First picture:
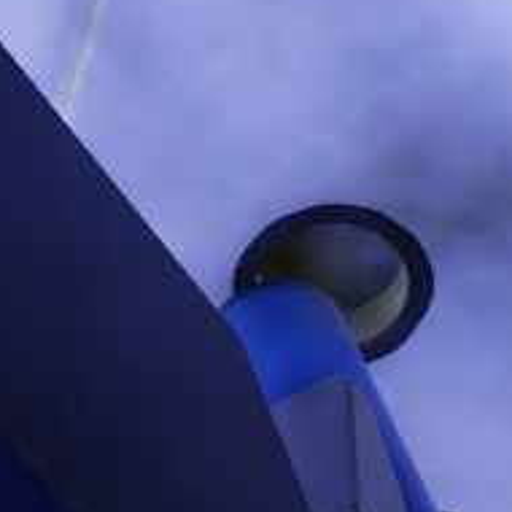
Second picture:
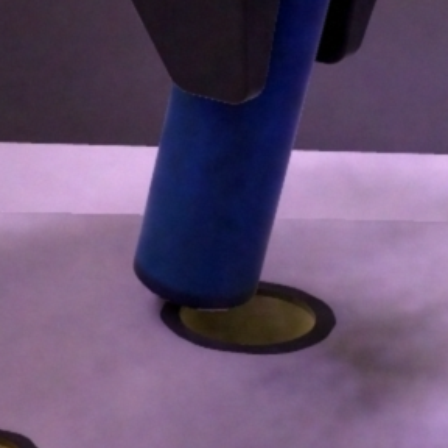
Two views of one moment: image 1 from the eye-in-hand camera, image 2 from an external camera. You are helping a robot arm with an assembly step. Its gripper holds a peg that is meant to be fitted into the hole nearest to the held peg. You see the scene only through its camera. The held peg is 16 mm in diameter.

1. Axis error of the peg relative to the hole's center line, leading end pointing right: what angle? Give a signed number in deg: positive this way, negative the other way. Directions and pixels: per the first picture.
-10
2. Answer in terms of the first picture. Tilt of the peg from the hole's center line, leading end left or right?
Left
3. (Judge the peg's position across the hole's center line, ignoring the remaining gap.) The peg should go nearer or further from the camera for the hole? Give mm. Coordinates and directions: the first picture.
Nearer, 4.5 mm.
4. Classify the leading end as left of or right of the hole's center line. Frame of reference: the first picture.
Left
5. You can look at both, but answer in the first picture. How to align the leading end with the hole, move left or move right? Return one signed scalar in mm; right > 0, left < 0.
6.7
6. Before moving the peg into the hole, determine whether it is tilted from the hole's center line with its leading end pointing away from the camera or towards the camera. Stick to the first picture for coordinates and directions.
Away
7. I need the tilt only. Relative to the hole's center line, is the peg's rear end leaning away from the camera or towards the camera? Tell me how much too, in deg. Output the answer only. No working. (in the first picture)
6 deg towards
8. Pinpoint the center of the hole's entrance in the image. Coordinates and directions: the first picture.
(332, 289)
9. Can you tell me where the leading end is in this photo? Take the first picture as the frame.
(274, 341)
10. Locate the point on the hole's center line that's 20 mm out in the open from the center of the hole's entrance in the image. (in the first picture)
(341, 396)
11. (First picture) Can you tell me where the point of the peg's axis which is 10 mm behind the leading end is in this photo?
(292, 385)
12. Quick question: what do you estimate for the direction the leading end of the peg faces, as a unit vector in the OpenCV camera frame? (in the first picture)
[-0.18, -0.43, 0.88]
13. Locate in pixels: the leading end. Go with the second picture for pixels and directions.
(194, 277)
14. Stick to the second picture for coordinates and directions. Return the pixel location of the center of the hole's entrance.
(248, 315)
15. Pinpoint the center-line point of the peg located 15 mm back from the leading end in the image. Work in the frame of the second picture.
(218, 176)
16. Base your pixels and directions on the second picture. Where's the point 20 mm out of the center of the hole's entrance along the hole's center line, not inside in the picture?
(256, 167)
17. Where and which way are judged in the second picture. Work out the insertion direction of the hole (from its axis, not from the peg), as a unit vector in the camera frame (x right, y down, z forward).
[-0.08, 0.92, 0.39]
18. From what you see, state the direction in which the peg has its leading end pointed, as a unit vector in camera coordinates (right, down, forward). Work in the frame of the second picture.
[-0.25, 0.84, 0.48]
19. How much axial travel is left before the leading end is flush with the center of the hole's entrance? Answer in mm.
2.9 mm
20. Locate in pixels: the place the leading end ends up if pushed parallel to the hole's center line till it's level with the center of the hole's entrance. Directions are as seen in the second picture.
(193, 299)
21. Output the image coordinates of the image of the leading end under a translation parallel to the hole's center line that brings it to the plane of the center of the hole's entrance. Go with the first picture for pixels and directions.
(273, 326)
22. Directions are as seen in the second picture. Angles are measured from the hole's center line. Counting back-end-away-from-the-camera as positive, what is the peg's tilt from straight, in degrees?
-7 degrees
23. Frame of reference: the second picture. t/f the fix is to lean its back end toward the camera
false
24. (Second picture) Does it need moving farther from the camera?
No.
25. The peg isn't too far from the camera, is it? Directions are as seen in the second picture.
Yes, it is.
